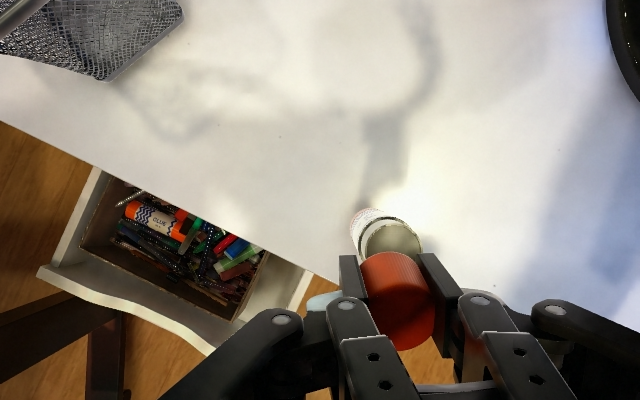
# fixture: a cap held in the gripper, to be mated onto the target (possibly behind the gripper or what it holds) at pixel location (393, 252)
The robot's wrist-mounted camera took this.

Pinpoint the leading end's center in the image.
(386, 282)
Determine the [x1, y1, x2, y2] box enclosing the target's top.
[364, 223, 423, 281]
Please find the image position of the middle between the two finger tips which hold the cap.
(385, 278)
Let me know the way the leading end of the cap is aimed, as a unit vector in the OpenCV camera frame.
[-0.03, -0.33, 0.94]
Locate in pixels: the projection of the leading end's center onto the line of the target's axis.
(396, 255)
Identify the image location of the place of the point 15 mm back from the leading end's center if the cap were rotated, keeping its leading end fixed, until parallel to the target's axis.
(392, 292)
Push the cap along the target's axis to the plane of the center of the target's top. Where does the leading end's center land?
(384, 279)
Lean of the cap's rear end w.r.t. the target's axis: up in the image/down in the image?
Down
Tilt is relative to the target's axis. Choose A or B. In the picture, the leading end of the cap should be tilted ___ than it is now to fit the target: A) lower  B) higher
A
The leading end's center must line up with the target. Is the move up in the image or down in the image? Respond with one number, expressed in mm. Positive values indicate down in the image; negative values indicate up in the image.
-10.9
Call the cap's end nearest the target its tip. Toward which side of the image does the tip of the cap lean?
Left
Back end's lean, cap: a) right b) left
a
